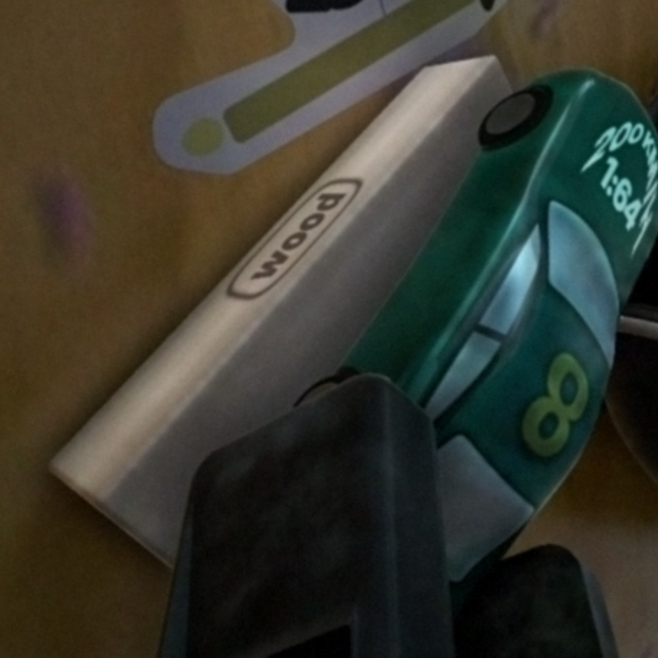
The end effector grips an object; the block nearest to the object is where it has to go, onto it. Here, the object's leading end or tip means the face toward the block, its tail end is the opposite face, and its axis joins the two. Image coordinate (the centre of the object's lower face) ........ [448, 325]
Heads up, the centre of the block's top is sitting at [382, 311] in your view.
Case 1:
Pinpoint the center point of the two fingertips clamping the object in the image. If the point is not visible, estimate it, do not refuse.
[415, 522]

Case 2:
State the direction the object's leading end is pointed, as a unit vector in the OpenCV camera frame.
[-0.66, -0.08, 0.75]

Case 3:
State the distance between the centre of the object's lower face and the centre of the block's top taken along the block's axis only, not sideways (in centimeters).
0.64 cm

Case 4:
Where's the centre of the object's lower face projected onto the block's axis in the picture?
[417, 317]

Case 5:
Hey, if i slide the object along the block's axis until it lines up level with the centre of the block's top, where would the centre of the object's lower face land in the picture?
[413, 319]

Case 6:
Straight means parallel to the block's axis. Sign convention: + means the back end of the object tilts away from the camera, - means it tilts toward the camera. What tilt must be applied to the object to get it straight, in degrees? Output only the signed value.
+2

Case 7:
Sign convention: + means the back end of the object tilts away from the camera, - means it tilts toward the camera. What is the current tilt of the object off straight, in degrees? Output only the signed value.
-2

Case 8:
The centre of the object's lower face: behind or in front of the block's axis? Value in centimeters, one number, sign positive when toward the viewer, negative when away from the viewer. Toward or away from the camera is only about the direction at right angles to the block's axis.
-0.55

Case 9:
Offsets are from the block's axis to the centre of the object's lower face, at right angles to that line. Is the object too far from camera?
Yes

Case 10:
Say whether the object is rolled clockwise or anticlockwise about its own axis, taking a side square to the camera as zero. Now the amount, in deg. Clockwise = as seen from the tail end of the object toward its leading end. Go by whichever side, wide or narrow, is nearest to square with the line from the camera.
Clockwise, 32°

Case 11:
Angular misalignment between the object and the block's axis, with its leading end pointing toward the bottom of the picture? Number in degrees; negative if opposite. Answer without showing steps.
1

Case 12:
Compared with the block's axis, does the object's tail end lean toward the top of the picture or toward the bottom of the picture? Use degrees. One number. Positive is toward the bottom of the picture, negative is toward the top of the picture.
-1

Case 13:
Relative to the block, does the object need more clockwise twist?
Yes.
